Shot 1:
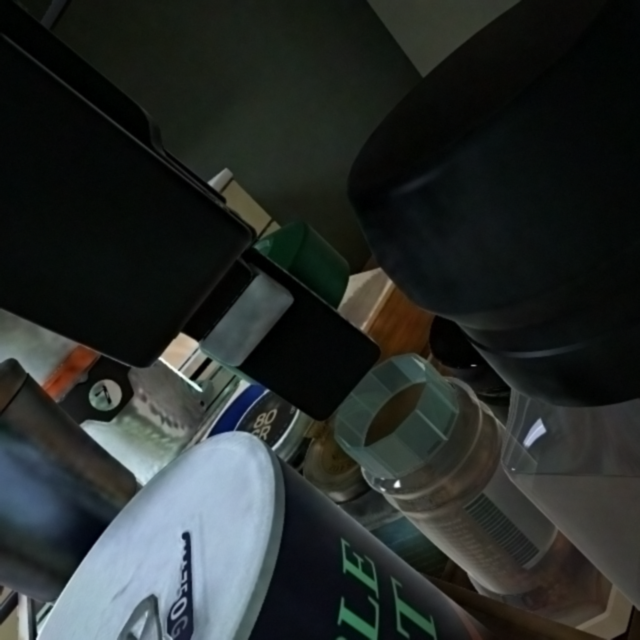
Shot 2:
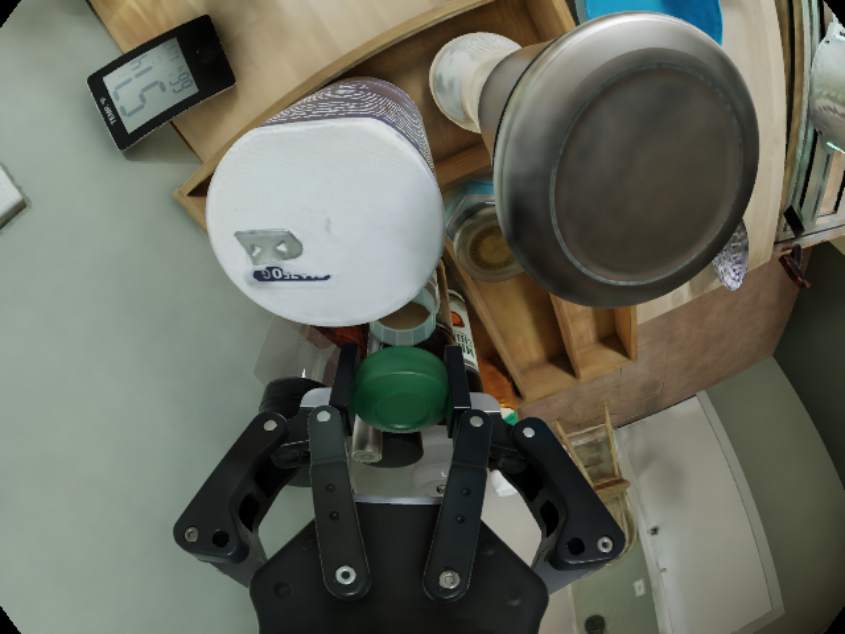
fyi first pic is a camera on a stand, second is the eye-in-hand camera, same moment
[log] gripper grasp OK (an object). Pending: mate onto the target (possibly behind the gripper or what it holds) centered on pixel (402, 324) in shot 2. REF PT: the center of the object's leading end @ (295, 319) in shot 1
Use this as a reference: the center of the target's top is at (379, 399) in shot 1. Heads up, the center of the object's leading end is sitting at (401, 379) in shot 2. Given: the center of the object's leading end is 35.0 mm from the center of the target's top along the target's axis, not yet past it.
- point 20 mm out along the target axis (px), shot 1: (333, 355)
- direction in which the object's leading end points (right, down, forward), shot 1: [0.72, 0.58, 0.37]
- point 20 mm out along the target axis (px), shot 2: (402, 353)
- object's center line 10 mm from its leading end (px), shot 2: (402, 396)
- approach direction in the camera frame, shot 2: [-0.05, -0.68, 0.73]
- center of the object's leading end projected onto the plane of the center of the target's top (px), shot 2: (401, 323)
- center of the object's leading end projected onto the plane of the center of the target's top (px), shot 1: (379, 401)

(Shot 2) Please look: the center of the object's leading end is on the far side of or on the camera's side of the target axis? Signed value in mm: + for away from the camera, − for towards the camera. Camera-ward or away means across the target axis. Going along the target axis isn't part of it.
-0.2

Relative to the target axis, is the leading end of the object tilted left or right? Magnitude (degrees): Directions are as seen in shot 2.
0°

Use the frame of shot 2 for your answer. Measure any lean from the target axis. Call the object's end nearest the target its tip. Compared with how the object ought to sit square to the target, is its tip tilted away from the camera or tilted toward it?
Away from the camera

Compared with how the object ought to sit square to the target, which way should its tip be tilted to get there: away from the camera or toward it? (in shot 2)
Toward it
